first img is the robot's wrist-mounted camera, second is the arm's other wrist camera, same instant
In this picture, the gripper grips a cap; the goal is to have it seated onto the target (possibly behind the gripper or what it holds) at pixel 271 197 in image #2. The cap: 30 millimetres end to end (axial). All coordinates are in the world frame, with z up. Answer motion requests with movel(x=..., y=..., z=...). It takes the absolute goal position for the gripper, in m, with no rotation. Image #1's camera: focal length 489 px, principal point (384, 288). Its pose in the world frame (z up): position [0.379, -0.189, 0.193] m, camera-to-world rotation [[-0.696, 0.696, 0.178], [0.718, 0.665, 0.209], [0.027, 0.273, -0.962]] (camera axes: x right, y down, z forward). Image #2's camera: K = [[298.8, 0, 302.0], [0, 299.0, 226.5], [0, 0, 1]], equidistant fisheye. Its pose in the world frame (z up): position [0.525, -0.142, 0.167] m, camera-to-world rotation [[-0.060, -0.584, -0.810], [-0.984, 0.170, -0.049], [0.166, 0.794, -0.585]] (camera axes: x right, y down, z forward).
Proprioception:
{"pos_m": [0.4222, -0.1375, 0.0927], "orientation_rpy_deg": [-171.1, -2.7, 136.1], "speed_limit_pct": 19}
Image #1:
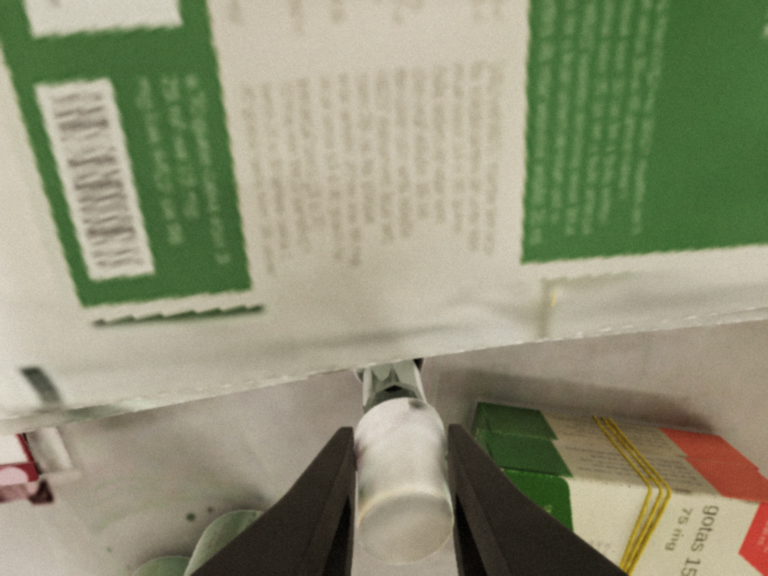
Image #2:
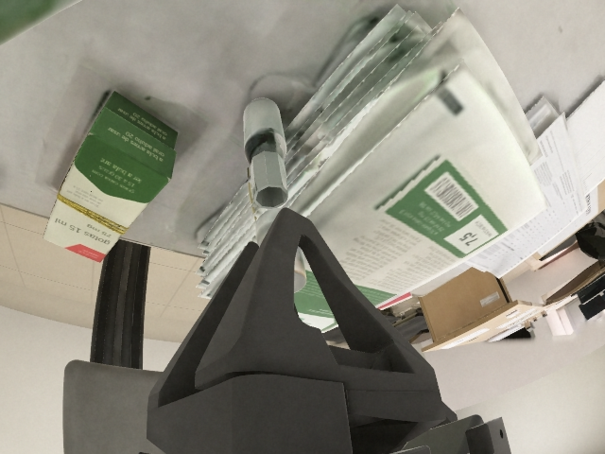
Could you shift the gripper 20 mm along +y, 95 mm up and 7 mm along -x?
movel(x=0.4152, y=-0.1175, z=0.1877)
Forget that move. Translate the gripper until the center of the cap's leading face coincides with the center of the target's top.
movel(x=0.4237, y=-0.1361, z=0.0777)
